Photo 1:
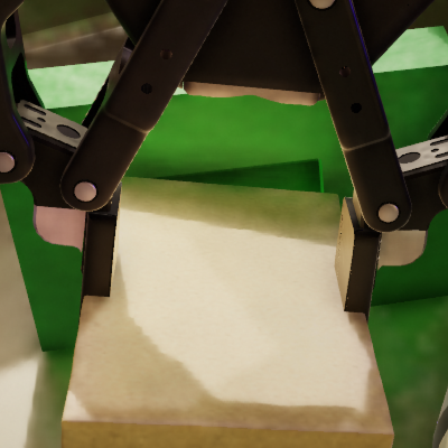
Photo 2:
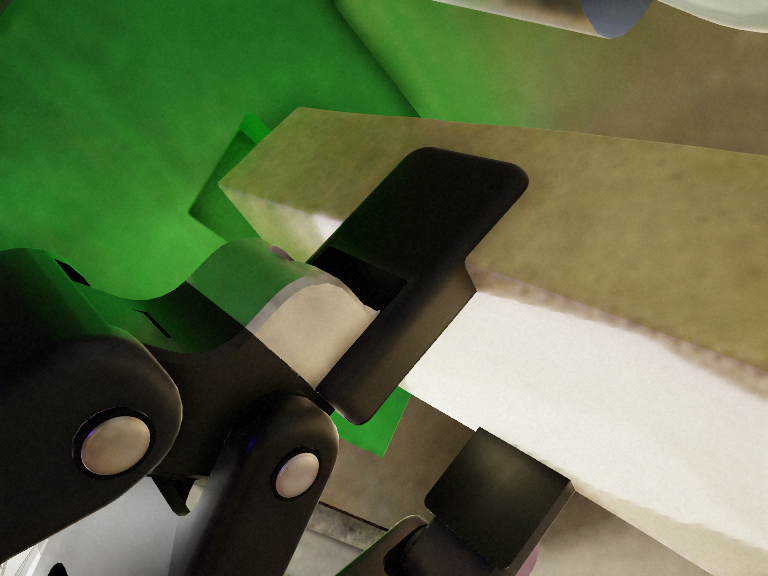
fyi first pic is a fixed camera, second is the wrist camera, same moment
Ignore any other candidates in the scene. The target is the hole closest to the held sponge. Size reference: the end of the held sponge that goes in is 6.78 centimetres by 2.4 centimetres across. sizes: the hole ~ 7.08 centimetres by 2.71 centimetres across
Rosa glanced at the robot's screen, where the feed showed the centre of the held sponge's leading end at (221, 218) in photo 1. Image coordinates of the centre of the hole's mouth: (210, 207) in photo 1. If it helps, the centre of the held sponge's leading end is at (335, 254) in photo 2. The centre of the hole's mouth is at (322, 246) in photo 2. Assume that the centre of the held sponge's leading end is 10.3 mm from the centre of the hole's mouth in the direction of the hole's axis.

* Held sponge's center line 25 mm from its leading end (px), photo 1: (222, 261)
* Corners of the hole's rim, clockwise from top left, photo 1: (85, 185), (321, 158), (326, 228), (100, 256)
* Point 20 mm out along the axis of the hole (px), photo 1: (212, 248)
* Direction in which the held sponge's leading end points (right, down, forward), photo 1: [-0.12, -0.41, 0.91]
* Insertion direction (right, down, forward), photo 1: [-0.15, -0.53, 0.83]
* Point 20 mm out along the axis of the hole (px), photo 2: (377, 254)
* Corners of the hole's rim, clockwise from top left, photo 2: (249, 109), (415, 268), (377, 348), (185, 212)
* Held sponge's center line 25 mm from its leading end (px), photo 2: (407, 284)
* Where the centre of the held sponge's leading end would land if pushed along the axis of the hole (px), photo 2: (308, 249)
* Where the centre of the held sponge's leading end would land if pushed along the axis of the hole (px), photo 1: (219, 198)
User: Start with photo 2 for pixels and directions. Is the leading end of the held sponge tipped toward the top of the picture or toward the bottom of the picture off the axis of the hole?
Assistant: Up
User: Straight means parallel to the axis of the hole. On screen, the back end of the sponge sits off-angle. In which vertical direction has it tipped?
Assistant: Down
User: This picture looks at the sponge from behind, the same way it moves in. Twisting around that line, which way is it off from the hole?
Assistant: Clockwise.
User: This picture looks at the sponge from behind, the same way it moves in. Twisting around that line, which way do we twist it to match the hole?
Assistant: Counterclockwise.
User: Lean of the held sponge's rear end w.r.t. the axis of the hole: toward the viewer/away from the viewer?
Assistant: Toward
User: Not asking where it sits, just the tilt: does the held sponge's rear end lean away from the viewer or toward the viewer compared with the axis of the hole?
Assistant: Toward
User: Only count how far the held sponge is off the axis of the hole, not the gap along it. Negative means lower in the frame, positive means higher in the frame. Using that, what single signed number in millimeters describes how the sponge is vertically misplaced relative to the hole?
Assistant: -1.4 mm
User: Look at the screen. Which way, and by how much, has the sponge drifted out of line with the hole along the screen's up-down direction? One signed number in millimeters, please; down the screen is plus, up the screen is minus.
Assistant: +1.4 mm
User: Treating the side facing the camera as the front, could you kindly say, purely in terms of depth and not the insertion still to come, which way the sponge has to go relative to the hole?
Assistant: Toward the back
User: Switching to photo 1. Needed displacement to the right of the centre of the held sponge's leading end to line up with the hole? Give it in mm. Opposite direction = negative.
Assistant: -3.2
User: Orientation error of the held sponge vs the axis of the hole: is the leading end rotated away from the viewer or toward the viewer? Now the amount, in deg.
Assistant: 8° away
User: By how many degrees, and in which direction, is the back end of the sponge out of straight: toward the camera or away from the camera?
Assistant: 8°, toward the camera
